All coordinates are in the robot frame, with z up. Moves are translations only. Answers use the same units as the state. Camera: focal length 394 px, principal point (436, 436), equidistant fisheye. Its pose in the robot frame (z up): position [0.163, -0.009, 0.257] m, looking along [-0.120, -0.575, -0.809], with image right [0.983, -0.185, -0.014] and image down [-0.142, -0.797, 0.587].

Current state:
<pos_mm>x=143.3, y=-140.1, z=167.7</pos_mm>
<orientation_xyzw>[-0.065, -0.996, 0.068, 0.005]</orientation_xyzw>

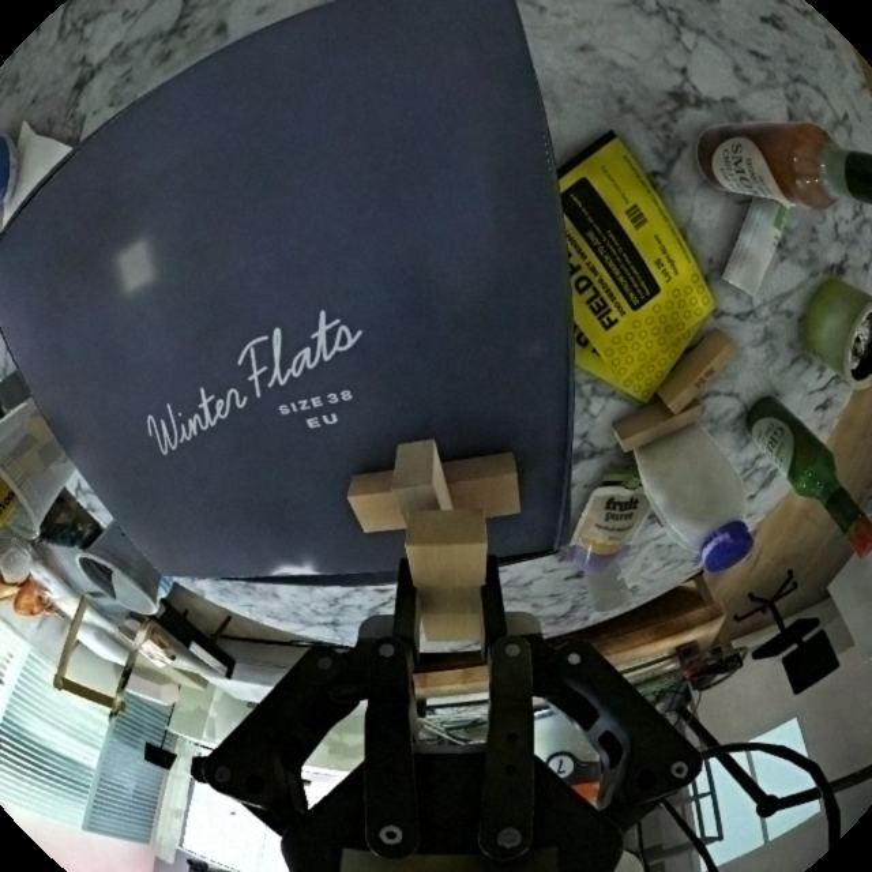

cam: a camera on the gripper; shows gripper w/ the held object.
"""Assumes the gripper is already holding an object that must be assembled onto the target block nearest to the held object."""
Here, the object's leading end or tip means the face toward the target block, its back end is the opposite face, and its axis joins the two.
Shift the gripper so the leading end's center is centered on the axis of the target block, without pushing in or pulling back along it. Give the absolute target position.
x=138.1, y=-134.7, z=167.7
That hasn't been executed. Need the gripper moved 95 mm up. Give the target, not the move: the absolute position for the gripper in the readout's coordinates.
x=143.3, y=-140.1, z=262.7
